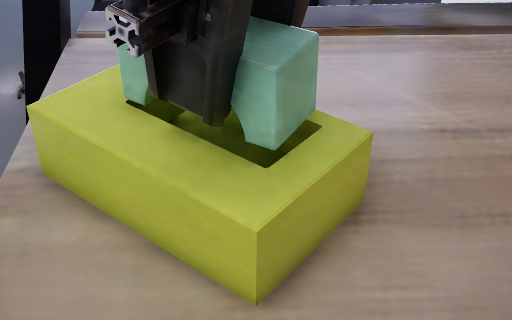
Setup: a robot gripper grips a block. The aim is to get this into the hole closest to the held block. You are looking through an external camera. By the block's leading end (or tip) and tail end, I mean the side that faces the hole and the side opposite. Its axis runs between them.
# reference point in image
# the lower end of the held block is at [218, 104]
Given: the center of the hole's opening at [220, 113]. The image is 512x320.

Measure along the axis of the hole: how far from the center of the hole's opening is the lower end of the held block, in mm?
3 mm
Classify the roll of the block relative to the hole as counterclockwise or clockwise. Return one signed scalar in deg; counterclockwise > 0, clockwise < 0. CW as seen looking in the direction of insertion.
8
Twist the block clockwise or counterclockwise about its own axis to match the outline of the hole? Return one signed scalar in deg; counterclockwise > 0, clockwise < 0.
-8
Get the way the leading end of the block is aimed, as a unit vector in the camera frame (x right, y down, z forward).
[-0.01, 0.80, 0.61]
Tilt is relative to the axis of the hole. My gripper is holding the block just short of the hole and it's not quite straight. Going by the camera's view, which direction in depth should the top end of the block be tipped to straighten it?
Away from the camera
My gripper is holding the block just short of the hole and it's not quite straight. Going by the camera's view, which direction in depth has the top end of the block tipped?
Toward the camera
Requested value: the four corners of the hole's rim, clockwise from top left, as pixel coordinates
[123, 102], [186, 69], [324, 125], [266, 169]
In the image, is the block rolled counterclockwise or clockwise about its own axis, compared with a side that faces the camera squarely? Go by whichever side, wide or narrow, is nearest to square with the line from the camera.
Clockwise
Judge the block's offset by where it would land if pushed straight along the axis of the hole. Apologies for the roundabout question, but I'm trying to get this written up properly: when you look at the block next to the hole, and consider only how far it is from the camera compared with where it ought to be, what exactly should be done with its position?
Move it closer to the camera
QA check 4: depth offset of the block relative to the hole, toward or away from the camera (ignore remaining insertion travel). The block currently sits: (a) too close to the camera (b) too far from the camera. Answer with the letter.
b
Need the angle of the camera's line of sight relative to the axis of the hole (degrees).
59°
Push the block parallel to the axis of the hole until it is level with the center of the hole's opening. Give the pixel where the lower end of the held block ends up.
[219, 110]
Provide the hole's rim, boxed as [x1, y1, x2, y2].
[123, 69, 324, 169]
